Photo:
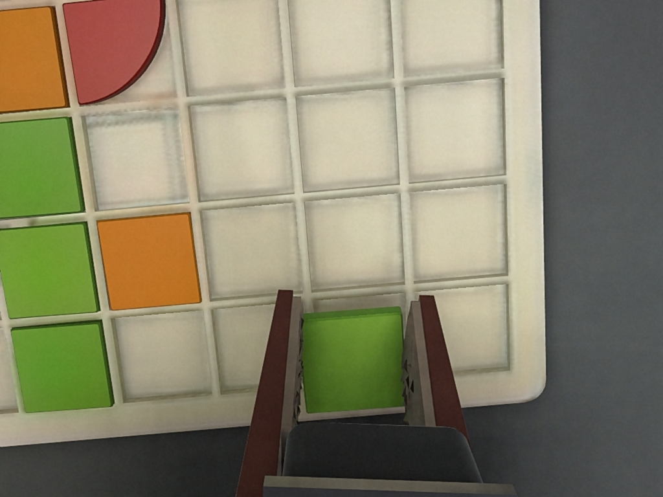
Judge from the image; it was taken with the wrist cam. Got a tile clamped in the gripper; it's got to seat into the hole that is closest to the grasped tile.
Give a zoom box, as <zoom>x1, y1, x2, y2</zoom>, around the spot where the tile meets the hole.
<zoom>240, 230, 450, 440</zoom>
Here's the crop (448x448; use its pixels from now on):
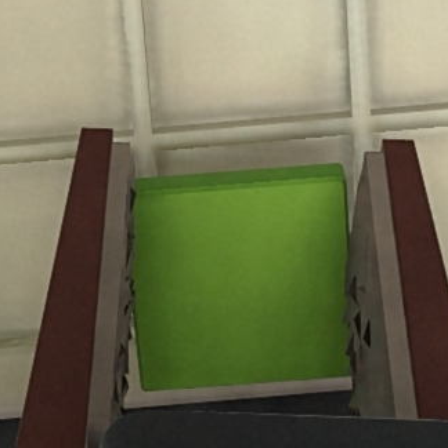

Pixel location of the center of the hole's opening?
(259, 236)

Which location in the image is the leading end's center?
(240, 271)

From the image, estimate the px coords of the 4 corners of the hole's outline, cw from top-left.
(152, 147), (354, 133), (364, 322), (167, 335)

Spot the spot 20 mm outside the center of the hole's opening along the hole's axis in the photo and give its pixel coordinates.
(264, 291)

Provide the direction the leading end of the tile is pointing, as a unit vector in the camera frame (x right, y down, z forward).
[0.00, -0.30, 0.95]

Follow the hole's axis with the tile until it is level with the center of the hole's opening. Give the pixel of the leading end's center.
(237, 215)

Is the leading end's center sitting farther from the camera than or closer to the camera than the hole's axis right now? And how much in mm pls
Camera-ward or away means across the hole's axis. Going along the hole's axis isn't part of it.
Closer, 3.1 mm

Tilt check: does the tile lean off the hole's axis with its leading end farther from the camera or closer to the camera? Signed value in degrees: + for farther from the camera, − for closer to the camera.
-6

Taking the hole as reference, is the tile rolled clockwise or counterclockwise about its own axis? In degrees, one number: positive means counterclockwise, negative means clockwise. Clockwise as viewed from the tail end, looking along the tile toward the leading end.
1

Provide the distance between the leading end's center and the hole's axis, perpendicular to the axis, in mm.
4.2 mm
